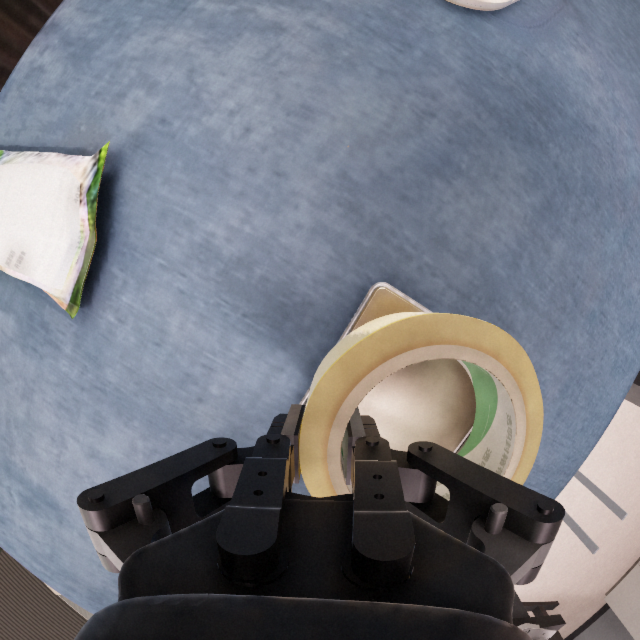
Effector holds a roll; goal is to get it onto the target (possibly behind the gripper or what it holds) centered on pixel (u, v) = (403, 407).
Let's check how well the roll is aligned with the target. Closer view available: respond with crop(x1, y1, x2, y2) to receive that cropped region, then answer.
crop(270, 200, 620, 550)
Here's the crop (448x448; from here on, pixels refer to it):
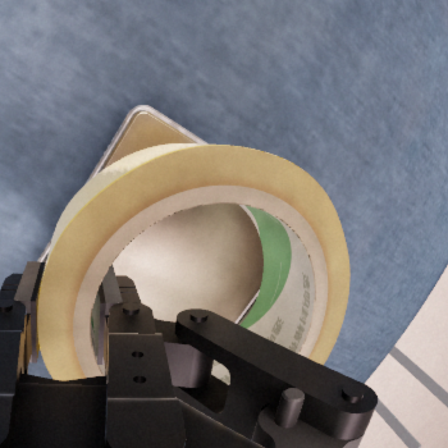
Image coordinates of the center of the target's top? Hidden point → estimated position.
(171, 265)
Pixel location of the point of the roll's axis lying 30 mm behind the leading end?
(196, 299)
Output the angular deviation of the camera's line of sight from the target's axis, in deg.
29.9°
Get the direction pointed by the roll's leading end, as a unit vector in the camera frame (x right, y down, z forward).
[0.03, -0.04, 1.00]
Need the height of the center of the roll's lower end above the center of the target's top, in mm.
9 mm
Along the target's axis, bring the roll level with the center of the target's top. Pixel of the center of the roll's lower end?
(172, 264)
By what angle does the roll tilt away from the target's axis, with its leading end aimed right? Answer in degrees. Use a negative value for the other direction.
3.7
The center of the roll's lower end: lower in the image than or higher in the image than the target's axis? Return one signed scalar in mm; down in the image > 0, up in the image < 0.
-1
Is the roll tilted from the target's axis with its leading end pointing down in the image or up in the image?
down
